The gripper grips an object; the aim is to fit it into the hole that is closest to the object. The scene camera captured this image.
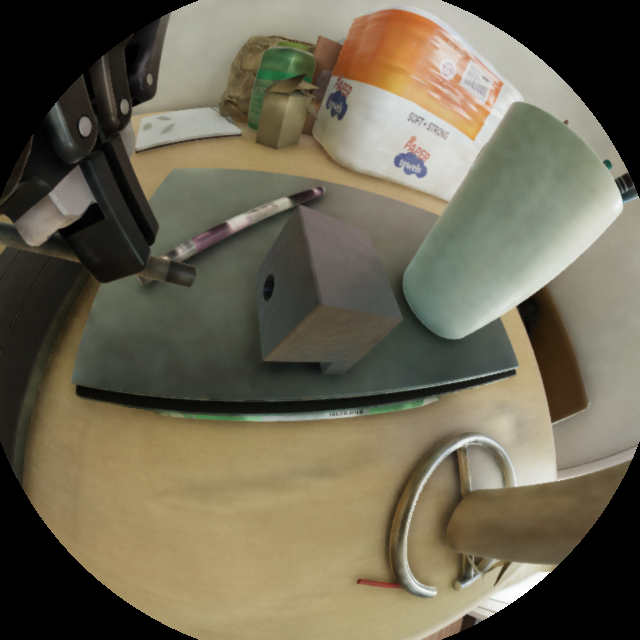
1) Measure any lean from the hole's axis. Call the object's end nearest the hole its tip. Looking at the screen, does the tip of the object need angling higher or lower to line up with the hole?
Higher
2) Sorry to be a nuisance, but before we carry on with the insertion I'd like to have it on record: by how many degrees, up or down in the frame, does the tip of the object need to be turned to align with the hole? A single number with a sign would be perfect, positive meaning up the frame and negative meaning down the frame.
+5°
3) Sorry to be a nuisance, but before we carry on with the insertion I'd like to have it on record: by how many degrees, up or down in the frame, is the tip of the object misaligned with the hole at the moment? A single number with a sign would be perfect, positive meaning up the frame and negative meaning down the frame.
-5°
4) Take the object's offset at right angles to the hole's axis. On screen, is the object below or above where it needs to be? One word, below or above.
below
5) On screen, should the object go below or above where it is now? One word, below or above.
above
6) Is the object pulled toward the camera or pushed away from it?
pushed
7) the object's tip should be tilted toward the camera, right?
yes
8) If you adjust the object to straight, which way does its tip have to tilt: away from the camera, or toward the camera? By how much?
Toward the camera, 6 degrees
